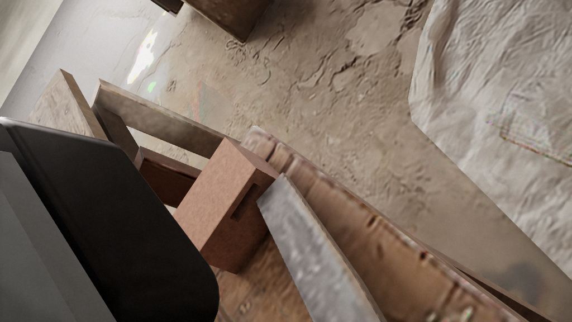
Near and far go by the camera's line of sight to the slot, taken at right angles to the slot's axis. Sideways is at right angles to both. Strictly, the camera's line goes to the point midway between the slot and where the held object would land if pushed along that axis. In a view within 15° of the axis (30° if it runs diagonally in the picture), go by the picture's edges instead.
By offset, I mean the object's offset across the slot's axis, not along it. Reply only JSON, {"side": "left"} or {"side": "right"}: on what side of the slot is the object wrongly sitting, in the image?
{"side": "right"}
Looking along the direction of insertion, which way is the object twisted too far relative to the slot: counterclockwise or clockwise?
clockwise
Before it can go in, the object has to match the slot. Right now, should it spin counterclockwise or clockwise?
counterclockwise
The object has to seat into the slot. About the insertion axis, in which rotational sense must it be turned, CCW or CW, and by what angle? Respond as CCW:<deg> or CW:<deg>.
CCW:8
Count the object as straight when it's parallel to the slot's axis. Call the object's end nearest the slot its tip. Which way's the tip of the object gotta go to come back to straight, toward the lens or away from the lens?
Toward
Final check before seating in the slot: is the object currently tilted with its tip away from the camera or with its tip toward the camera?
It is tilted with its tip 6° away from the camera.
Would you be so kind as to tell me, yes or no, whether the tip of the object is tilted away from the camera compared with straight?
Yes
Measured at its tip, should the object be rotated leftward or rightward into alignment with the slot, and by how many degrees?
Leftward, 8°
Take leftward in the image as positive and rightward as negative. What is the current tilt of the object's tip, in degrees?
-8°
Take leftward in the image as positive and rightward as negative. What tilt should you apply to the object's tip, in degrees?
8°
